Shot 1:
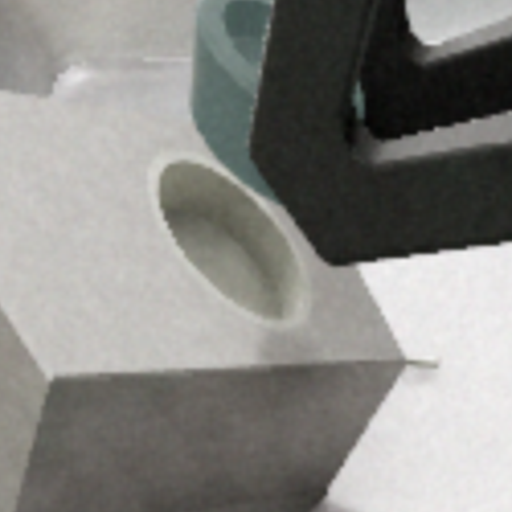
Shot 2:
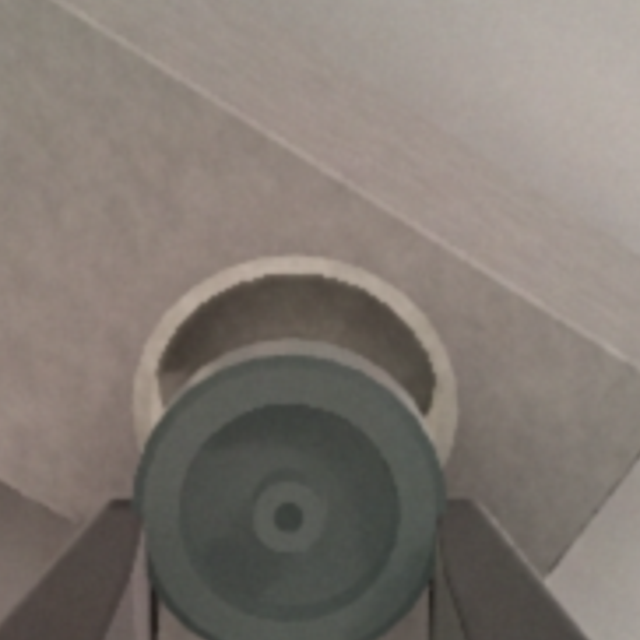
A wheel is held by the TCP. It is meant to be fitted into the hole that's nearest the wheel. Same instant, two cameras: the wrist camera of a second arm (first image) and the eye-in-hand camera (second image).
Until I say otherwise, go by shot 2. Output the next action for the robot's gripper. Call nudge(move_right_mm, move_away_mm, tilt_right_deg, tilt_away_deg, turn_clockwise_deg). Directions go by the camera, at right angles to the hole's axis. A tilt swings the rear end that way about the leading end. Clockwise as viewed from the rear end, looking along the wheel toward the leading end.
nudge(0.0, 0.0, 1, 15, 0)
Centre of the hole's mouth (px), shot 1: (234, 242)
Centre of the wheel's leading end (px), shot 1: (271, 151)
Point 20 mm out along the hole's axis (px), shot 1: (288, 110)
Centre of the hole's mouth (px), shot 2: (294, 410)
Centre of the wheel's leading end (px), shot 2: (291, 486)
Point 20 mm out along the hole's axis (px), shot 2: (290, 521)
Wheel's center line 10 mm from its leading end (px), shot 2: (289, 511)
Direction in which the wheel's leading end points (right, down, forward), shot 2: [0.02, -0.20, 0.98]
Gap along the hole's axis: 14 mm
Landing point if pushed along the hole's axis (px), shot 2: (294, 410)
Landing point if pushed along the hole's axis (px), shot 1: (234, 242)
